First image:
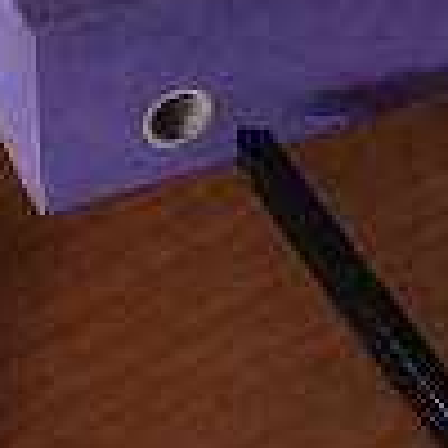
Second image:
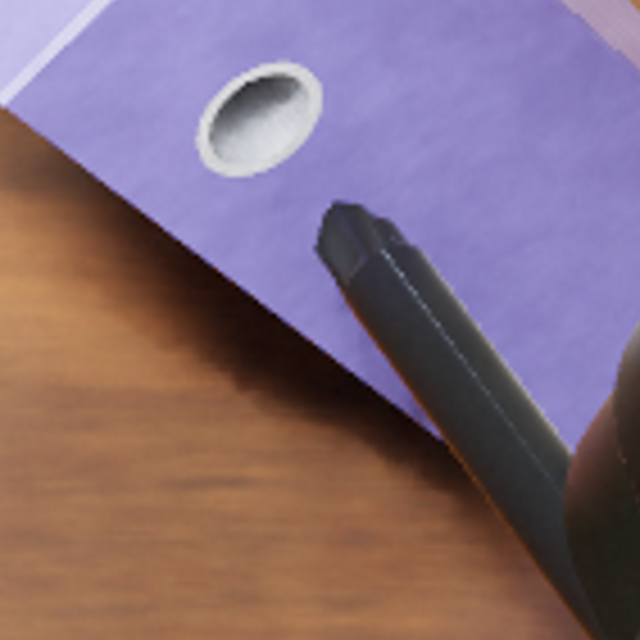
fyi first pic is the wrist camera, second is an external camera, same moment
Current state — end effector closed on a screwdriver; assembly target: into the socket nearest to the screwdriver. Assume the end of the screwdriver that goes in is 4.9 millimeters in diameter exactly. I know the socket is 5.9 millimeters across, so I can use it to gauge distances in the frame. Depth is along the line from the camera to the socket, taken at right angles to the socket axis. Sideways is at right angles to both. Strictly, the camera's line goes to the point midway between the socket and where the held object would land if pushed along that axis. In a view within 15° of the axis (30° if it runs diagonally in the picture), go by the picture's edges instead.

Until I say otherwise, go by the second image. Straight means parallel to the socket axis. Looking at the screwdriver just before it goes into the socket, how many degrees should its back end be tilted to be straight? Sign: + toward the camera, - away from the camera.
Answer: +2°
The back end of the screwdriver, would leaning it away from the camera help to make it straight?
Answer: No
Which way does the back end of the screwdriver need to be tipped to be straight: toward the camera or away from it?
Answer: The back end needs to be tipped toward the camera.
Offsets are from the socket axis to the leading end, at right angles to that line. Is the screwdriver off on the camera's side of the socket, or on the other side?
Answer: the other side
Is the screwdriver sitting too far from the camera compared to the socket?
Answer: Yes
